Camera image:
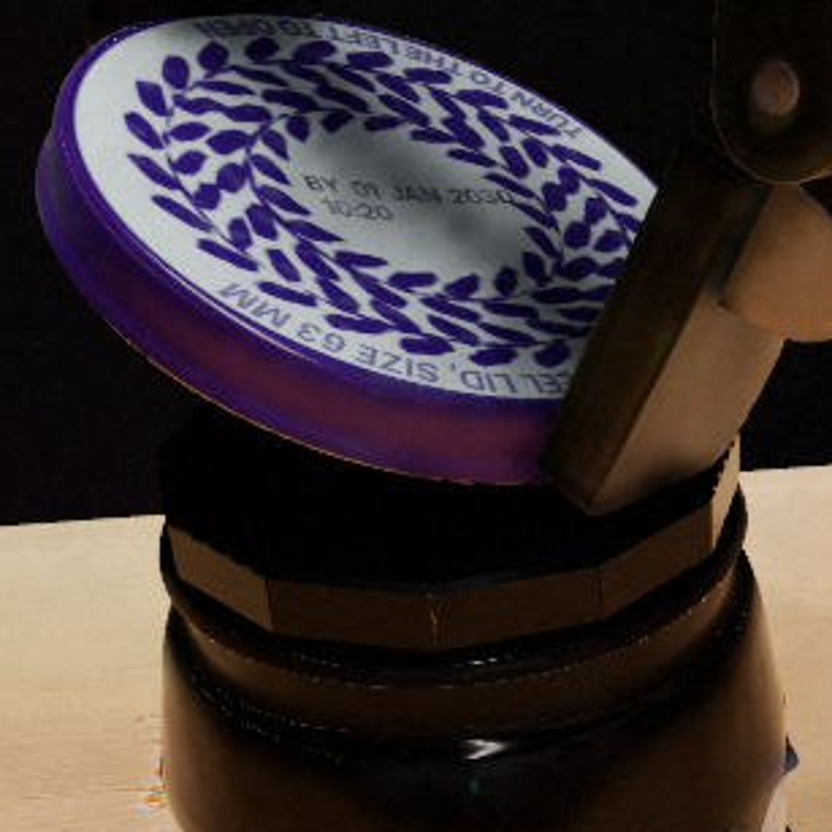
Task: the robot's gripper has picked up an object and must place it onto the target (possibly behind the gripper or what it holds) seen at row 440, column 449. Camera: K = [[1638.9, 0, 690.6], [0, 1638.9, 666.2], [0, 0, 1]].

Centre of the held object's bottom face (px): (390, 259)
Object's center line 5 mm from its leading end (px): (403, 217)
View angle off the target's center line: 63 degrees
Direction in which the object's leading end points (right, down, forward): [-0.38, 0.66, 0.64]
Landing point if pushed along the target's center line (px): (408, 408)
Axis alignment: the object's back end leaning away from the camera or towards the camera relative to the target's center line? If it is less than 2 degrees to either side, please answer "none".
Towards
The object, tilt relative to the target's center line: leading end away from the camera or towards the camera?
Away
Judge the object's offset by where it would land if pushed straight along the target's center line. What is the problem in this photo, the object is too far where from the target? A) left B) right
A
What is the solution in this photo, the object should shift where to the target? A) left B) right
B
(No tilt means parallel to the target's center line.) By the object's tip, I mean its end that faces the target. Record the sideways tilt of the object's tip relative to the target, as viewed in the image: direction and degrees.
Left, 21°
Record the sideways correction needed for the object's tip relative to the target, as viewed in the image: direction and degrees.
Right, 21°
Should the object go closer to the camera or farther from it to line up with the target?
Closer
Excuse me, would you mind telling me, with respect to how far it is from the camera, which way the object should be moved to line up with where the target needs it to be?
Nearer the camera
